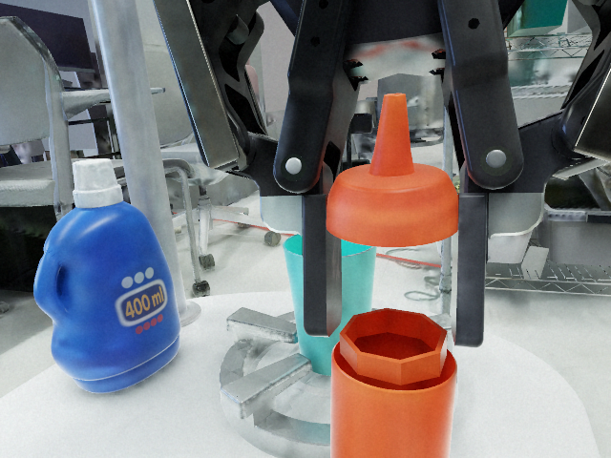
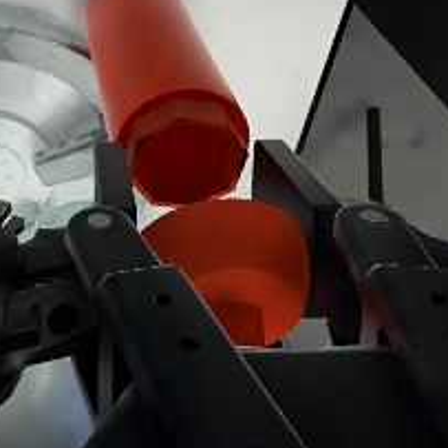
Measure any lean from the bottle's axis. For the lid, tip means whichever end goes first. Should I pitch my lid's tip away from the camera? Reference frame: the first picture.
No.
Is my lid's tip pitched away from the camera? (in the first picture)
Yes.
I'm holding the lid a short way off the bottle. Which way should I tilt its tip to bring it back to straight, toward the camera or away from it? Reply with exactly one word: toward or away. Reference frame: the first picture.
toward
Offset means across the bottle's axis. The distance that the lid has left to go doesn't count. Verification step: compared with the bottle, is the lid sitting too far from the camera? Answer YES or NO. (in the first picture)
YES
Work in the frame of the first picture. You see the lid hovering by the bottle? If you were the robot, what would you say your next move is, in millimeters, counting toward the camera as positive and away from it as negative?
+4 mm
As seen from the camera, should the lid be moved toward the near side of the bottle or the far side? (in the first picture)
near
